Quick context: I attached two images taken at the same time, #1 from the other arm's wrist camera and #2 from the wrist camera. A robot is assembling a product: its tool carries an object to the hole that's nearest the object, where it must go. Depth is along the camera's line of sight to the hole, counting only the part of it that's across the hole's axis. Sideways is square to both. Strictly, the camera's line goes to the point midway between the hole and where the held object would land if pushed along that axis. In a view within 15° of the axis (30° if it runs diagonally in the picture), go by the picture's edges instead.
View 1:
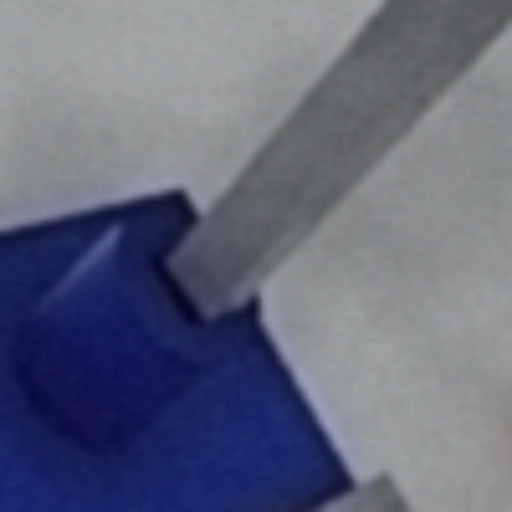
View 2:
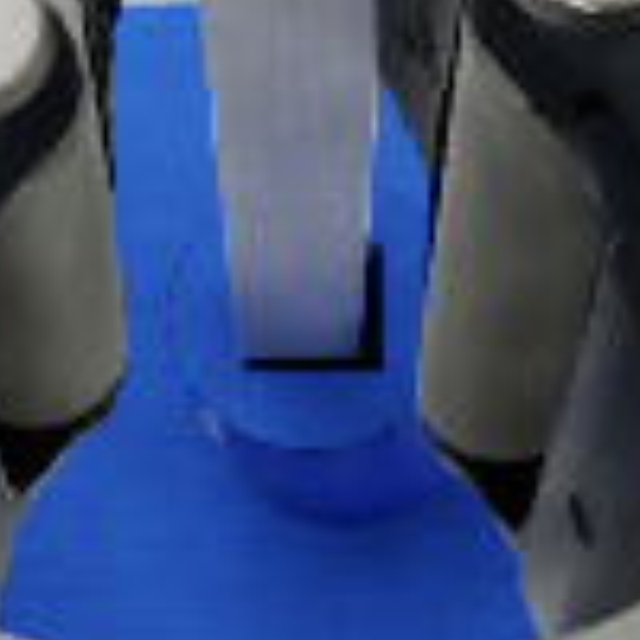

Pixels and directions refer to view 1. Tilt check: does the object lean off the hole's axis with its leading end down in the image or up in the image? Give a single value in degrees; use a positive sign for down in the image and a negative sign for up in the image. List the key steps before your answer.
Leading end at x=204, y=284
50 mm back along its center line: x=370, y=99
If it were straight, that would be at x=383, y=127
The difference has a component of 29.6 px up in the image
At about 6.07 px/mm, that's 29.6 / 6.07 = 4.9 mm
Its back end leans asin(4.9 / 50) = 6° that way, so its leading end points down in the image
Final answer: 6
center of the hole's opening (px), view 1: x=192, y=282
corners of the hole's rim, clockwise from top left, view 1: x=148, y=256, x=197, y=242, x=235, y=307, x=188, y=324
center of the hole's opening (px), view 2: x=315, y=308
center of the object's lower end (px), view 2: x=298, y=303
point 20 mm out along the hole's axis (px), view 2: x=296, y=249
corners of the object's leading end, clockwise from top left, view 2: x=239, y=249, x=356, y=247, x=359, y=357, x=238, y=359
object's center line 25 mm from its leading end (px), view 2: x=297, y=232
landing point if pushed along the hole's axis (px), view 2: x=300, y=309
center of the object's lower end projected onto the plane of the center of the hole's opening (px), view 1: x=197, y=290
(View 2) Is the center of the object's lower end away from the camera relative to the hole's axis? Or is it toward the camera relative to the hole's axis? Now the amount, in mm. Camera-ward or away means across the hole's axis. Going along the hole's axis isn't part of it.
0.5 mm away
